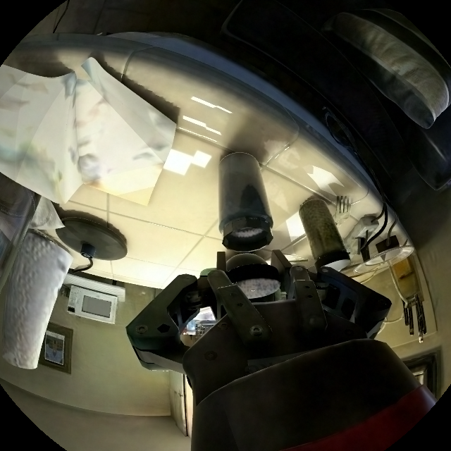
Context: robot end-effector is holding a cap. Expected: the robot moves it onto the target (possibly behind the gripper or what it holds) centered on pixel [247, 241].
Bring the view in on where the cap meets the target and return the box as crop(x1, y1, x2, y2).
crop(210, 190, 330, 310)
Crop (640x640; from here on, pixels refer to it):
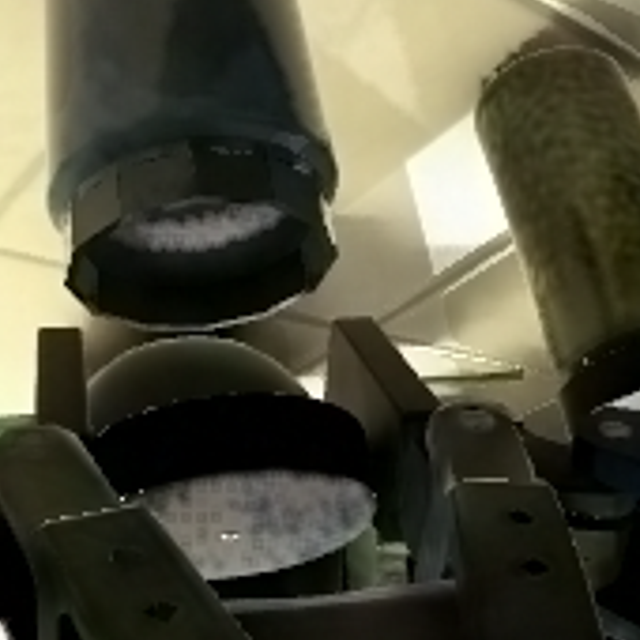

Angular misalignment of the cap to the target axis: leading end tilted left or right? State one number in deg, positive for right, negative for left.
0

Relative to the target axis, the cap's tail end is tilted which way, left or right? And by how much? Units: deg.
0°

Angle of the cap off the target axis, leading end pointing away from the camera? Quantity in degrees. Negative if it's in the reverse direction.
6

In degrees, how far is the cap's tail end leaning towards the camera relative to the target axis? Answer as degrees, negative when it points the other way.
6

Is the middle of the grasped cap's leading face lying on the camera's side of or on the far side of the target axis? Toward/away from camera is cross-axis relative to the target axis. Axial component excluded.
far side

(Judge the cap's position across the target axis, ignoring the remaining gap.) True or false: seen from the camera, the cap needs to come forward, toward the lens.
True
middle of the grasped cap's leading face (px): [222, 460]
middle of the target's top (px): [201, 271]
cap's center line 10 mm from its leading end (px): [228, 520]
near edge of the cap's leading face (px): [215, 393]
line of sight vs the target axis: 62°
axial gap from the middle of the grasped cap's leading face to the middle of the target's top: 20 mm
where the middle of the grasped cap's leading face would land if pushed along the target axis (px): [209, 343]
